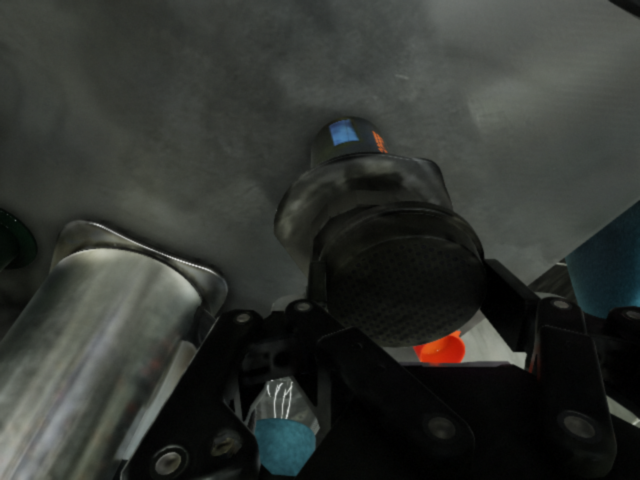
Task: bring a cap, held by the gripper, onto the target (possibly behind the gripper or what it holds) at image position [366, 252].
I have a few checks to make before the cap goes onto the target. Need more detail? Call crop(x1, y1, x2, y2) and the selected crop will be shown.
crop(290, 100, 580, 390)
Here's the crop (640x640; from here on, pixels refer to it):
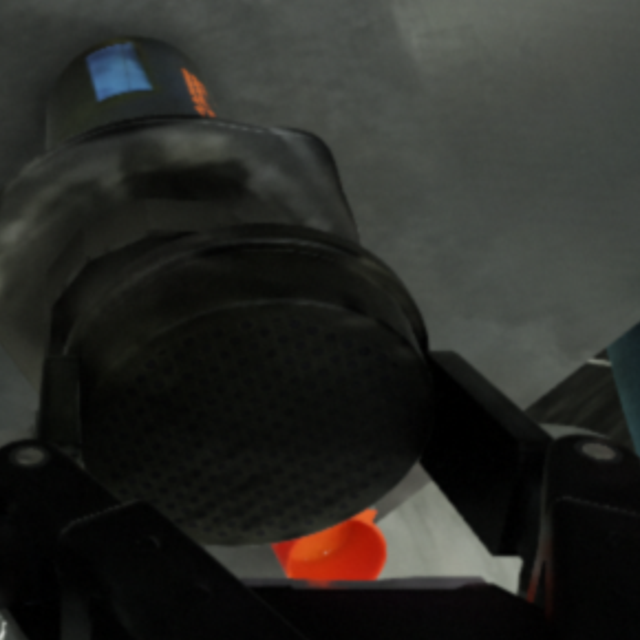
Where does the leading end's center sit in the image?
[238, 374]
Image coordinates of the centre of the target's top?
[168, 337]
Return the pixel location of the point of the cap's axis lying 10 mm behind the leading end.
[247, 409]
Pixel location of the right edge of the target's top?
[296, 309]
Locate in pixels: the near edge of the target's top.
[141, 231]
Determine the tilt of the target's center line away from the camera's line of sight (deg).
39
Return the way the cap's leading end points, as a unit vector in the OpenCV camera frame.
[0.00, -0.62, 0.79]
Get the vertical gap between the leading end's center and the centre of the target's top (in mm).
30.6
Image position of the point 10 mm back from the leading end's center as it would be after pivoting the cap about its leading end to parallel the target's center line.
[247, 408]
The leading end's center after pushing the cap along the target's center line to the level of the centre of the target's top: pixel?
[215, 289]
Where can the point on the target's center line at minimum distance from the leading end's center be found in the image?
[183, 424]
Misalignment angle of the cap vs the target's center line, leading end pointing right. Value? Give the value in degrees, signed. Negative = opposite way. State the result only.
1
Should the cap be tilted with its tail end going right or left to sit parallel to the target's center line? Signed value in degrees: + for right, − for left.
1
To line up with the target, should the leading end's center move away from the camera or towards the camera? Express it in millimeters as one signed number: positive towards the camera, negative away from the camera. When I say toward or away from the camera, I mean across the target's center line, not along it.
-11.3
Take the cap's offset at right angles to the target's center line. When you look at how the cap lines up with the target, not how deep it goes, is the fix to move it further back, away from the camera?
Yes
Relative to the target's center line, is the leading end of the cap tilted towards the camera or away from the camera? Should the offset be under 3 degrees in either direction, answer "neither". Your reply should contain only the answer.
neither
